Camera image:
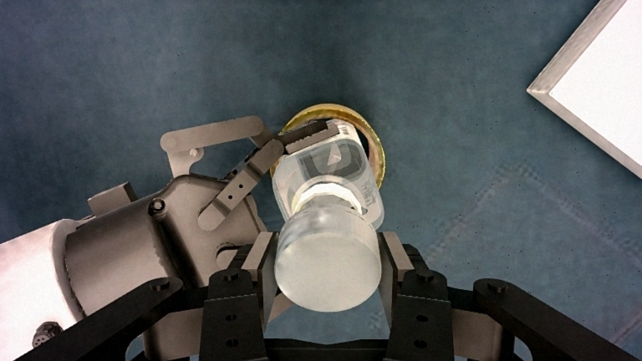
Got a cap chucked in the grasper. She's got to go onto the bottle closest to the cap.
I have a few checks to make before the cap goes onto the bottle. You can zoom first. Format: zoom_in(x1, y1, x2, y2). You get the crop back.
zoom_in(260, 150, 450, 340)
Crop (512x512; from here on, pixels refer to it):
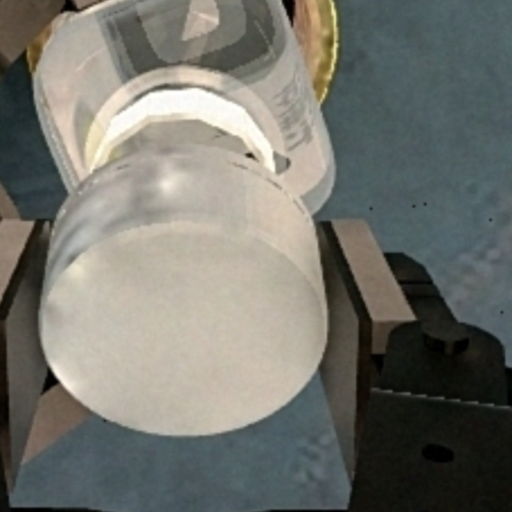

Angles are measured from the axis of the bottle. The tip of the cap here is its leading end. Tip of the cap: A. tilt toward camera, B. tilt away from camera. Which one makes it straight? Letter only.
B

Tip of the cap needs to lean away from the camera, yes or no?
Yes

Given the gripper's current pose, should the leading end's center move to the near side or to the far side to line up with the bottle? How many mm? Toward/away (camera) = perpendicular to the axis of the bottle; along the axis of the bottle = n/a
far side, 3 mm

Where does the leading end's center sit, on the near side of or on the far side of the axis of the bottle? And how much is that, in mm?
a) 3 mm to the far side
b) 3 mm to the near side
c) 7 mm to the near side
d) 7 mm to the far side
b

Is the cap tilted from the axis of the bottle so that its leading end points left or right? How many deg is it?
0 deg

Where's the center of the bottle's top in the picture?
[182, 203]

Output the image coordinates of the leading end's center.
[183, 255]

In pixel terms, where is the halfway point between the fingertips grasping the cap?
[183, 296]

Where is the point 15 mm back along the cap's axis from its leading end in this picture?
[182, 322]

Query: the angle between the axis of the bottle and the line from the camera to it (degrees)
22 deg

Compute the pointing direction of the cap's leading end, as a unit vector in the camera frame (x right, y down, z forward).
[0.02, -0.48, 0.87]

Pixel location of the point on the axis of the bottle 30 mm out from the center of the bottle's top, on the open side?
[180, 278]

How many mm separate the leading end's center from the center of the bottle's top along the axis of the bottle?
27 mm

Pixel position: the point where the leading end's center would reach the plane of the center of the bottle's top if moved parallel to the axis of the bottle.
[185, 189]

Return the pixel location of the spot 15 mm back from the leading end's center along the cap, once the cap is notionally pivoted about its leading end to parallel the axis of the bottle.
[182, 300]
